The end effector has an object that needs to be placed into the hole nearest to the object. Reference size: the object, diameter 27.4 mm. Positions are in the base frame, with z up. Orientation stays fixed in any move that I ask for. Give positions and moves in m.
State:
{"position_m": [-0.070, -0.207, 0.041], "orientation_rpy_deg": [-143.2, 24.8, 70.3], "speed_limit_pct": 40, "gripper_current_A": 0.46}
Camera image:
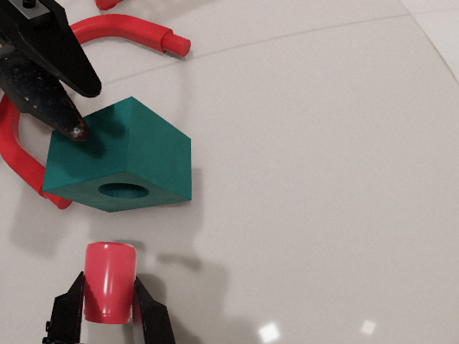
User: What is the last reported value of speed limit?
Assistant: 40%
